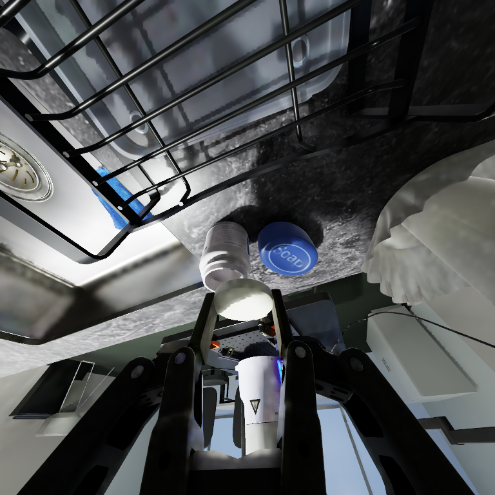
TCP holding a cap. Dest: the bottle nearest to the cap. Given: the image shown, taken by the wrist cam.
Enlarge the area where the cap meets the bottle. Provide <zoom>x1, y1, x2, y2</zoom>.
<zoom>170, 200, 320, 350</zoom>
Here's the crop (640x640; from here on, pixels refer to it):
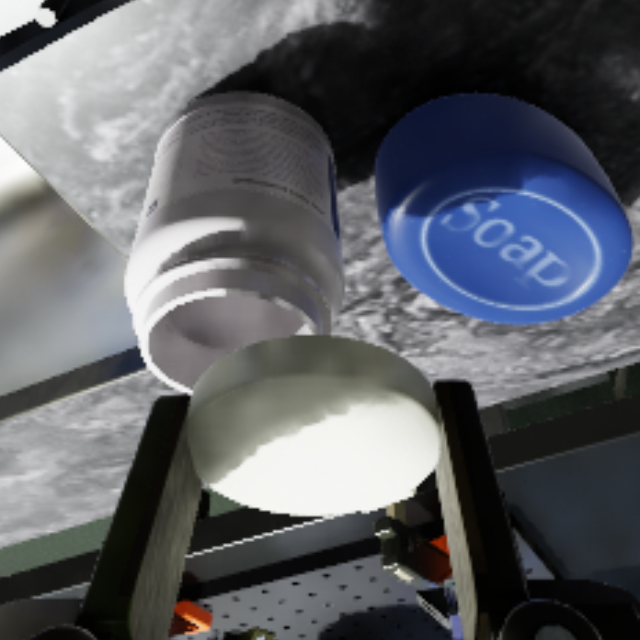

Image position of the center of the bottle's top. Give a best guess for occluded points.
[232, 350]

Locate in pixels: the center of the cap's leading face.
[313, 414]

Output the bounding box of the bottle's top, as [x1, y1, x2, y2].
[139, 289, 323, 401]

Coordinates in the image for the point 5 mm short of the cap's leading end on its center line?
[313, 439]

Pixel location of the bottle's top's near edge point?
[230, 289]

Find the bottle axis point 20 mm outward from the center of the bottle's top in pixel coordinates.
[224, 440]

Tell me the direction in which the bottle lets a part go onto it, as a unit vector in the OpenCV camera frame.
[-0.04, -0.65, 0.76]

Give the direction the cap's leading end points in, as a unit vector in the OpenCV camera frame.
[-0.01, -0.62, 0.78]

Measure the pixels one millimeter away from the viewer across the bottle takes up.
3.0

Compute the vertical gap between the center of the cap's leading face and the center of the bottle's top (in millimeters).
20.0 mm

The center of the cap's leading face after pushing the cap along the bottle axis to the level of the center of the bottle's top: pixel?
[311, 324]

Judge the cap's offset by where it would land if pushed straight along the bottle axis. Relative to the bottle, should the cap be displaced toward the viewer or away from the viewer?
Away from the viewer

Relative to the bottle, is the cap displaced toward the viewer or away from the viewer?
Toward the viewer

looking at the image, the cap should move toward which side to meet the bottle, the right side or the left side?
the left side

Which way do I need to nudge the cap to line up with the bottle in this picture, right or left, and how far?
Left, 15.6 mm
